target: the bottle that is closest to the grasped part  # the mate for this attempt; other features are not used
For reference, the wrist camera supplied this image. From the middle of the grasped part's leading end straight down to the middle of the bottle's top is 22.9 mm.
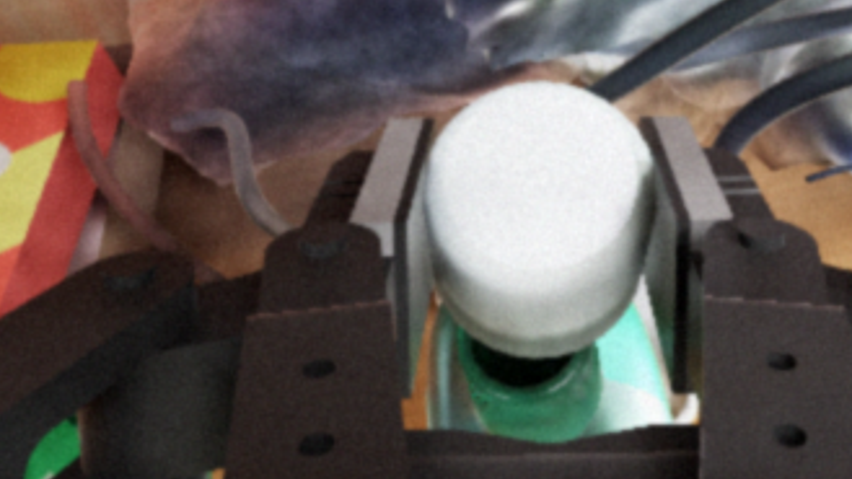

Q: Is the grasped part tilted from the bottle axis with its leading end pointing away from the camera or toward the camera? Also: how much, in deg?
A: 7° away
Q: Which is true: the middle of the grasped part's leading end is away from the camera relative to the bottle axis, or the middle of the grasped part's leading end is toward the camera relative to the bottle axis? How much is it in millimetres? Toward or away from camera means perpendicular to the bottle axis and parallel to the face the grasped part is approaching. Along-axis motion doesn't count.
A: 1 mm away
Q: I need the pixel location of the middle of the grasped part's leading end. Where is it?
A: [538, 249]
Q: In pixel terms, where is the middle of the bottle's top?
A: [524, 330]
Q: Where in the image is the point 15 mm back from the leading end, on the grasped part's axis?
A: [539, 204]
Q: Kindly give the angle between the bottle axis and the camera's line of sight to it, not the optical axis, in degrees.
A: 25
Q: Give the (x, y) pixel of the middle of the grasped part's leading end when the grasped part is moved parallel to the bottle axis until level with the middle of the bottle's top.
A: [551, 317]
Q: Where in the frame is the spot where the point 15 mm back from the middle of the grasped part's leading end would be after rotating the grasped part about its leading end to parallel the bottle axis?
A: [527, 195]
